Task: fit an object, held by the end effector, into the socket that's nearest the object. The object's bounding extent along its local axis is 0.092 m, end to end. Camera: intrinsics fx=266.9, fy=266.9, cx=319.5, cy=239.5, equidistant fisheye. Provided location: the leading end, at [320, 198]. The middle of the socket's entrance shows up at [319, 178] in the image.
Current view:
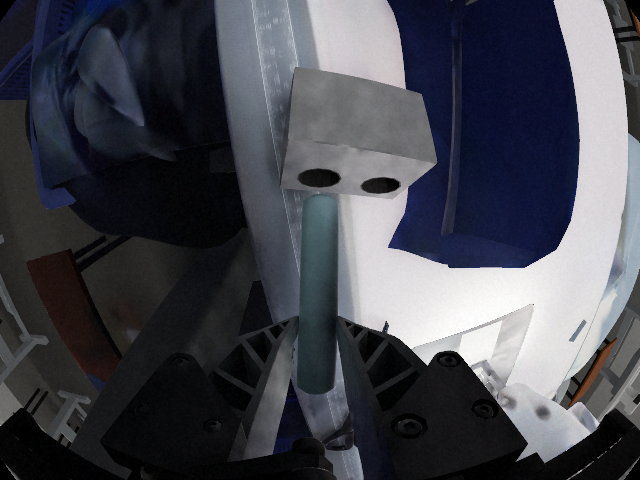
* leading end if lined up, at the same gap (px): [319, 194]
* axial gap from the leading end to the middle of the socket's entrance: 8 mm
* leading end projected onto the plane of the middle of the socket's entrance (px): [320, 182]

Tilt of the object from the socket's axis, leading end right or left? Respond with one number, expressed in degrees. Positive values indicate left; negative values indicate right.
-1

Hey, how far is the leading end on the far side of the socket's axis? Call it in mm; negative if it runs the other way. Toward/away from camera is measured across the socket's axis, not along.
5

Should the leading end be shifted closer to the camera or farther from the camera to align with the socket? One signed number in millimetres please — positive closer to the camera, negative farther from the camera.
5
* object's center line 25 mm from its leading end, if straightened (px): [320, 248]
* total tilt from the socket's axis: 1°
